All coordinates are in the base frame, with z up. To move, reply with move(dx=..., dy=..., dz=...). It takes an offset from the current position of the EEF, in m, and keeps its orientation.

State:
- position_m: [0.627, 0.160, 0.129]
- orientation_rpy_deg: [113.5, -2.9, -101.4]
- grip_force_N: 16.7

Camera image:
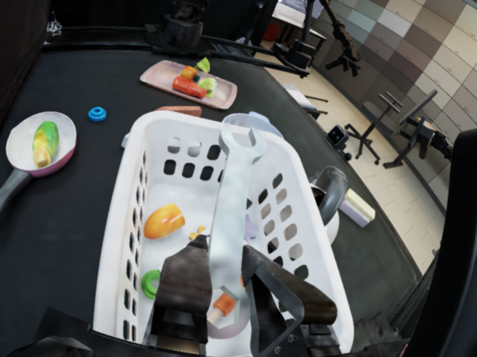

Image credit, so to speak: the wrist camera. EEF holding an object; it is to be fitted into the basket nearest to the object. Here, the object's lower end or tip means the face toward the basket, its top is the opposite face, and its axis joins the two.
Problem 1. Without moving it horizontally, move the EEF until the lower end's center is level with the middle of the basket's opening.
move(dx=0.000, dy=0.000, dz=-0.024)
